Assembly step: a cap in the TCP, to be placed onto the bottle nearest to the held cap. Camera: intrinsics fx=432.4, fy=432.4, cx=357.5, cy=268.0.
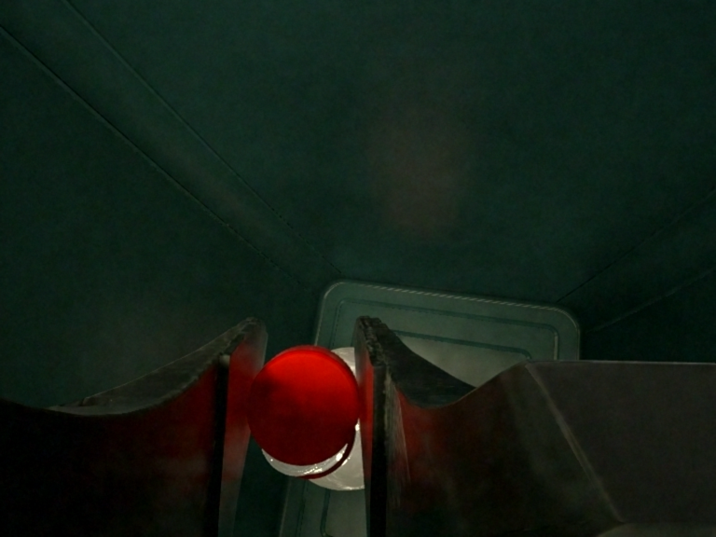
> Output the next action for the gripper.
Swing the cap's tail end 12° toward the top of the picture and 12° away from the viewer, pivoting on its leading end. Shift the cap 9.2 mm toward the bottom of the picture and 7.4 mm away from the viewer. Then guide it straight on.
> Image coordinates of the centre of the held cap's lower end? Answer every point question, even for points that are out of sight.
(307, 398)
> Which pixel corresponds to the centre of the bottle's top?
(295, 432)
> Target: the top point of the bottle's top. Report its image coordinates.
(289, 391)
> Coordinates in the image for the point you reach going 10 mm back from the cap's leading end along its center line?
(304, 405)
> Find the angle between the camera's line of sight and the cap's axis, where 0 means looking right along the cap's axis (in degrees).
12
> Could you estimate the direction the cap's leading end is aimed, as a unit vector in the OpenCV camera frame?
[-0.02, 0.09, 1.00]
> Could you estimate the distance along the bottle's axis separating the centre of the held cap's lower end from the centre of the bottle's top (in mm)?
5.7
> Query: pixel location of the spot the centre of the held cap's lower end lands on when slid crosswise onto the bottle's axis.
(289, 434)
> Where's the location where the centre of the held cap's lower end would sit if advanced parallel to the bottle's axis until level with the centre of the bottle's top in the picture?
(313, 397)
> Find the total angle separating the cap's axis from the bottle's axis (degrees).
17
